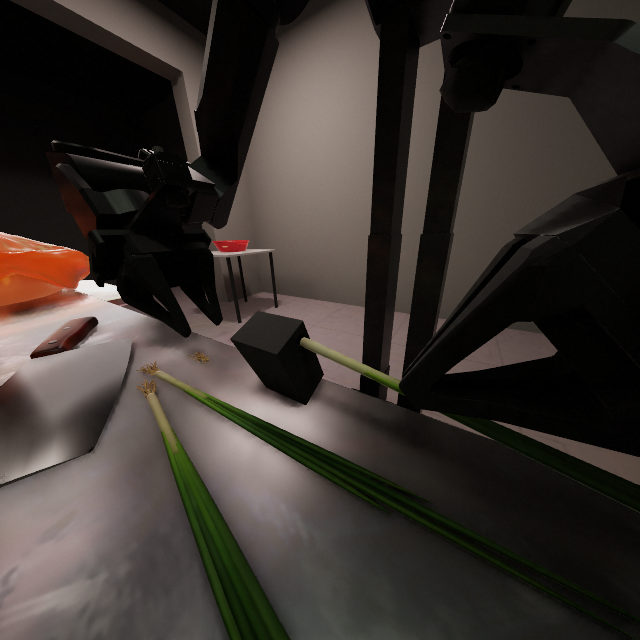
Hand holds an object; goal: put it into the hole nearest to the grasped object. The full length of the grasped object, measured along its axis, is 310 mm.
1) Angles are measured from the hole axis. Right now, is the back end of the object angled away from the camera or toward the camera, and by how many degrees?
Away from the camera, 6 degrees

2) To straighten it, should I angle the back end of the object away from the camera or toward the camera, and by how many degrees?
Toward the camera, 6 degrees

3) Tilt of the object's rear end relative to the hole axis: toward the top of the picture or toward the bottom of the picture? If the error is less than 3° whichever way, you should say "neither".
down
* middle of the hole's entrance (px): [300, 340]
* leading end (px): [300, 340]
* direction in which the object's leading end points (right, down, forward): [-0.84, -0.34, 0.42]
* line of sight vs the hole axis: 56°
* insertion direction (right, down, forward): [-0.85, -0.17, 0.50]
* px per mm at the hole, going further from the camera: 0.8
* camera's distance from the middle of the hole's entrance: 14.5 cm

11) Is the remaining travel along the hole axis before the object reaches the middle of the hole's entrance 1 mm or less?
yes
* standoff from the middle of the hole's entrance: 0.2 mm
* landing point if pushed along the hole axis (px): [300, 340]
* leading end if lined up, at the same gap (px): [300, 340]
